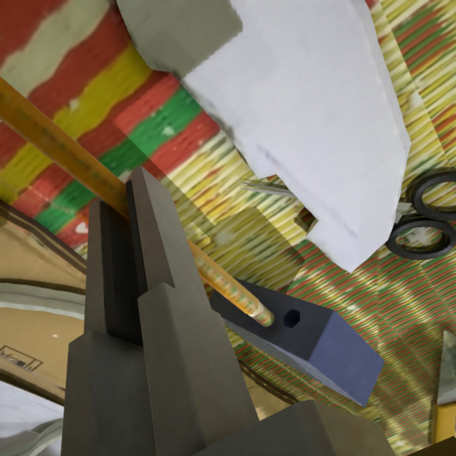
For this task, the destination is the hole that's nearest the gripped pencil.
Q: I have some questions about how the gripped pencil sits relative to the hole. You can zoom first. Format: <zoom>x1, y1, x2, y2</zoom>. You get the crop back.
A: <zoom>230, 270, 330, 370</zoom>
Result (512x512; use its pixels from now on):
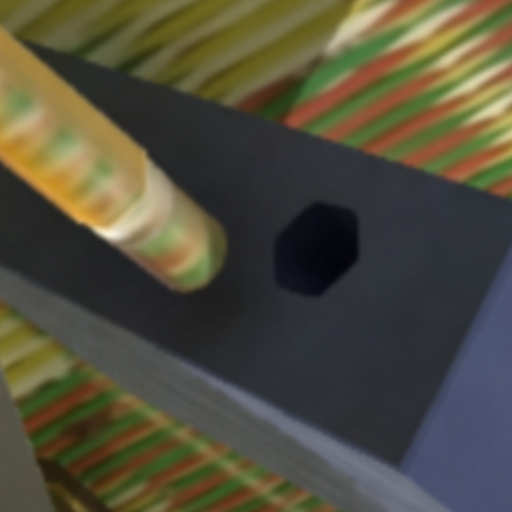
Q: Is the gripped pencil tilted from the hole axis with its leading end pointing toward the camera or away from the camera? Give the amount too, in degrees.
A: away, 6 degrees
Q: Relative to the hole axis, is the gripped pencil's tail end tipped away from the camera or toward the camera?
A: toward
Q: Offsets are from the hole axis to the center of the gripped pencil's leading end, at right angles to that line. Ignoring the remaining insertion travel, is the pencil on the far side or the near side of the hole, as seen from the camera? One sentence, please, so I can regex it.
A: It is on the far side.
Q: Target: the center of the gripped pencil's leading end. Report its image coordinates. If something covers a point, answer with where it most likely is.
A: [197, 258]
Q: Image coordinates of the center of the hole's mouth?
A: [315, 248]
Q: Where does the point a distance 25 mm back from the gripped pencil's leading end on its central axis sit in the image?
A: [32, 121]
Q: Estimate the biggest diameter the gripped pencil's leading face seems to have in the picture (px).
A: 80 px
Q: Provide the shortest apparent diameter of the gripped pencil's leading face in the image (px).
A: 63 px
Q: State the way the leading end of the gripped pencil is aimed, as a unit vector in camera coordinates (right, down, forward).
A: [0.58, 0.57, 0.58]
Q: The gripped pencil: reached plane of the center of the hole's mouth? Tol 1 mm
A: no
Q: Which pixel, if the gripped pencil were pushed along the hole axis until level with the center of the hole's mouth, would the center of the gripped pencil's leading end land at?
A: [220, 277]
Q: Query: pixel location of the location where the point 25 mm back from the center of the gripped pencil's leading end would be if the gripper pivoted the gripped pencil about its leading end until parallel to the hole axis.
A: [16, 108]
